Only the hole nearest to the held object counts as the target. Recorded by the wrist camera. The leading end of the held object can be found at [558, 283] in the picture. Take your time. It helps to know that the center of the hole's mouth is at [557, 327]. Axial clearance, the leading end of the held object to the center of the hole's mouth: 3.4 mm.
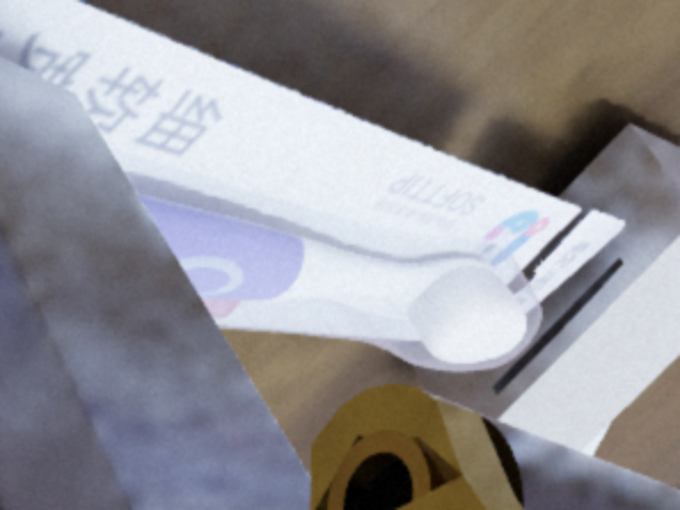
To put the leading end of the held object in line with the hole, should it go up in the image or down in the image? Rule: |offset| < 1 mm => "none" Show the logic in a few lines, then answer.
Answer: Leading end at [558, 283], hole at [557, 327]
Gap along the axis ≈ 3.4 mm
Pushed straight in, it lands at [567, 286]
Its miss has a component of 42.0 px up in the image
Scale that way ≈ 4.72 px/mm
Offset = 42.0 / 4.72 = 8.9 mm
=> Down
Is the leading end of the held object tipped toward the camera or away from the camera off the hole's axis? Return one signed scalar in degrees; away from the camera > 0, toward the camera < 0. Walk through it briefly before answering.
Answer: If it were straight, the held object would be seen about 37° from end-on
It's seen about 23° from end-on
Its back end leans 37 - 23 = 14° toward the camera, so its leading end points away from the camera
=> 14
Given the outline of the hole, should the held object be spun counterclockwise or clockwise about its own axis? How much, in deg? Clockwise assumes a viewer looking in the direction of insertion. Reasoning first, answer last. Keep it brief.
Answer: Across its leading end, its midline runs from [491, 342] to [626, 223]
Matched to the hole, that would run from [492, 344] to [625, 222]
So it's rolled about 1° clockwise
=> Counterclockwise, 1°
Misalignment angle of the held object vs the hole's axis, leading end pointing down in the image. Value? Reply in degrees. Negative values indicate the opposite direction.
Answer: -2
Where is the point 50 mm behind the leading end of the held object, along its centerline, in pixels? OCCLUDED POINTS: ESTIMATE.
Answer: [458, 259]
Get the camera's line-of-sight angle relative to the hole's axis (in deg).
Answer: 37°
